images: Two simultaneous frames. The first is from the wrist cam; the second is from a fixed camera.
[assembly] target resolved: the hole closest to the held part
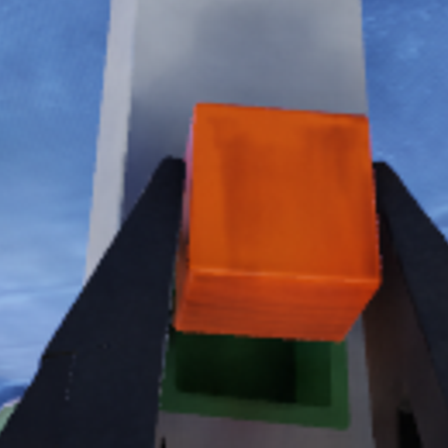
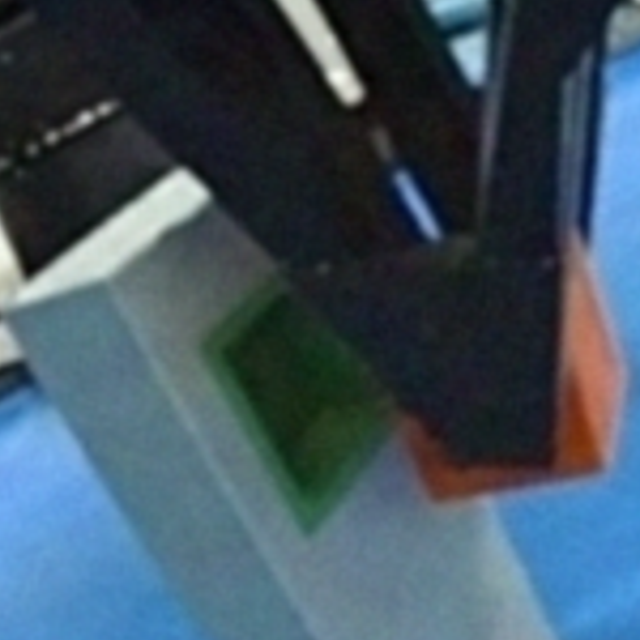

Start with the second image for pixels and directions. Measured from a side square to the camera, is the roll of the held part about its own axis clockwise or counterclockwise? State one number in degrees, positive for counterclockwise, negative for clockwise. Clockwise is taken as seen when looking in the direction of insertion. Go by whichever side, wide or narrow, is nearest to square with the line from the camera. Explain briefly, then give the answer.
Across its leading end, its midline runs from (388, 301) to (452, 455)
Square to the camera, that would run from (402, 291) to (440, 469)
So it's rolled about 26° counterclockwise
Final answer: 26
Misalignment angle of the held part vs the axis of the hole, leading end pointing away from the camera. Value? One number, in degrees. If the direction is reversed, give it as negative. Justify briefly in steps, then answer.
Leading end at (421, 380)
20 mm back along its center line: (559, 351)
If it were straight, that would be at (548, 361)
The difference has a component of 16.1 px away from the camera
At about 3.65 px/mm, that's 16.1 / 3.65 = 4.4 mm
Its tail end leans asin(4.4 / 20) = 13° that way, so its leading end points towards the camera
Final answer: -13
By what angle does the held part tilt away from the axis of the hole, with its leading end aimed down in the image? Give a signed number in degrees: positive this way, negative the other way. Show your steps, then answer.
Leading end at (421, 380)
20 mm back along its center line: (559, 351)
If it were straight, that would be at (548, 361)
The difference has a component of 8.2 px up in the image
At about 7.72 px/mm, that's 8.2 / 7.72 = 1.1 mm
Its tail end leans asin(1.1 / 20) = 3° that way, so its leading end points down in the image
Final answer: 3
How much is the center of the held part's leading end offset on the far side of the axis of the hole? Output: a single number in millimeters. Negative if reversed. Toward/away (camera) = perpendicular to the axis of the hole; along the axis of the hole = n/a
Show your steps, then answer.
The second image: leading end at (421, 380), hole at (314, 380)
The first image: leading end at (258, 255), hole at (255, 314)
Let g be the gap along the axis, d the offset away from the second image's camera, and s the offset downward in the second image
s ≈ 2.4 mm
In the second image it looks 14.4 mm out along the axis: 0.76 g + 0.65 d - 0.01 s = 14.4
In the first image it looks -6.8 mm across the axis (down is positive): -0.91 d - 0.42 s = -6.8
Solving: g = 13.5 mm, d = 6.4 mm
Final answer: 6.4
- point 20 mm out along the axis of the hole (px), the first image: (302, 280)
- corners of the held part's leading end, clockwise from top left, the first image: (181, 174), (335, 186), (343, 343), (173, 332)
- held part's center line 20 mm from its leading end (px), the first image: (278, 201)
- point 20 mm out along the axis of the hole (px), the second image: (431, 360)
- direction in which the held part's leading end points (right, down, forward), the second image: [-0.91, 0.18, 0.38]
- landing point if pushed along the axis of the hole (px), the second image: (345, 392)
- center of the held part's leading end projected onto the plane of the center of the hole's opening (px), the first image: (229, 279)
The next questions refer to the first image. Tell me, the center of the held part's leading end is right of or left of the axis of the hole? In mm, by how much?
left, 4.3 mm
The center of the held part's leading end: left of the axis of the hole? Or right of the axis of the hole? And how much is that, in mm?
left, 4.3 mm
